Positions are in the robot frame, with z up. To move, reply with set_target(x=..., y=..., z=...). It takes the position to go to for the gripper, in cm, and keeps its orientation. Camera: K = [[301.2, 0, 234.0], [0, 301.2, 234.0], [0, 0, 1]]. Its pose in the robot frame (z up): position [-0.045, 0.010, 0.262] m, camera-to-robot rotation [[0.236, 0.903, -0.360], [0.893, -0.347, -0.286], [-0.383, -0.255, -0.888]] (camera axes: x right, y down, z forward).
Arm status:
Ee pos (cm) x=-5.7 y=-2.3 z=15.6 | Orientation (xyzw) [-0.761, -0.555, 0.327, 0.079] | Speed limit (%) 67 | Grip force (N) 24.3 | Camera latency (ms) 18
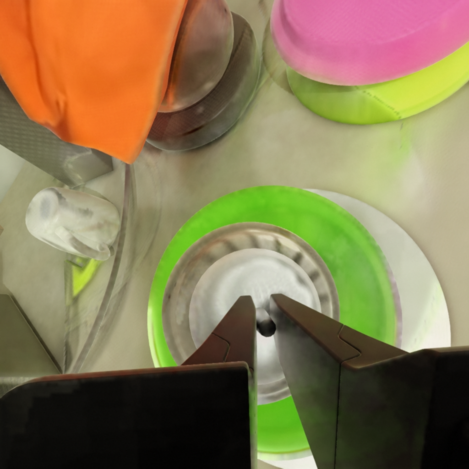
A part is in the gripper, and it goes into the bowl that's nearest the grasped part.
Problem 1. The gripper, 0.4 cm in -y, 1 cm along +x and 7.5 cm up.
set_target(x=-4.7, y=-2.7, z=23.1)

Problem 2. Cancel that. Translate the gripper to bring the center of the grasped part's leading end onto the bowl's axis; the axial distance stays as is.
set_target(x=-6.4, y=-3.6, z=15.6)
